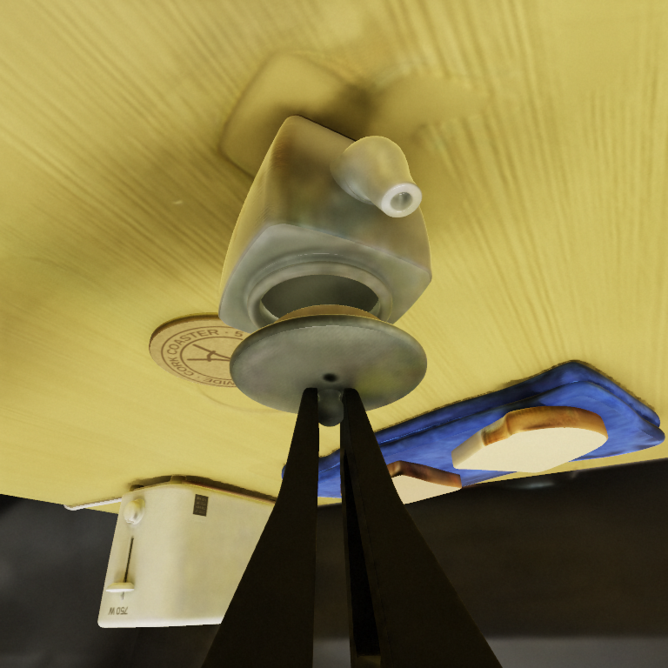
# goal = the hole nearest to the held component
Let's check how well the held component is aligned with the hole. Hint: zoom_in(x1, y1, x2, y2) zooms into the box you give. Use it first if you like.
zoom_in(160, 150, 470, 460)
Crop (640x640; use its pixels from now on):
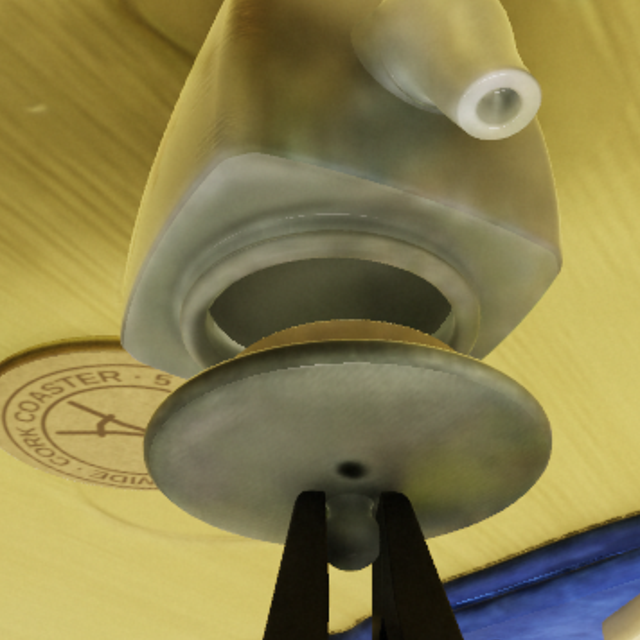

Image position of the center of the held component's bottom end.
x=347, y=392

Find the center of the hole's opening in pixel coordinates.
x=331, y=340

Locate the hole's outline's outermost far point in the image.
x=333, y=403

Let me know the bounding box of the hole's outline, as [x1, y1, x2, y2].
[204, 260, 459, 403]

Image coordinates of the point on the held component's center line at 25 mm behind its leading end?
x=350, y=555

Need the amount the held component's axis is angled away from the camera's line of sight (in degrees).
58°

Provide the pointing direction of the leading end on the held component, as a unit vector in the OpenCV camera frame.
[-0.03, -0.84, 0.54]

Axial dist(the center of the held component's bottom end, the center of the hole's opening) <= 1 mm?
No

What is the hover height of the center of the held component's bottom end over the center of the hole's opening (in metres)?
0.0153 m

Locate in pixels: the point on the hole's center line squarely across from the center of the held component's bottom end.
x=332, y=423

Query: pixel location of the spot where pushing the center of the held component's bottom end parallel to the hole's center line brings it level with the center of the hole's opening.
x=345, y=307

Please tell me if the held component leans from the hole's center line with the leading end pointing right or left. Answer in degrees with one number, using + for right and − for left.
0

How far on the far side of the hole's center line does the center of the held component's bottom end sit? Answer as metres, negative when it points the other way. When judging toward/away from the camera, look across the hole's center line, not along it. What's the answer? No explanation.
-0.0090

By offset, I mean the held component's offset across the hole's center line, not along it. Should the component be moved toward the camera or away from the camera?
away from the camera

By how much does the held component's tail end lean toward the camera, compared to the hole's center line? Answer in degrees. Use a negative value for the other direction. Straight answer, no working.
+1

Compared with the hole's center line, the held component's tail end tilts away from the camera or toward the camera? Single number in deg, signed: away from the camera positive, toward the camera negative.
-1
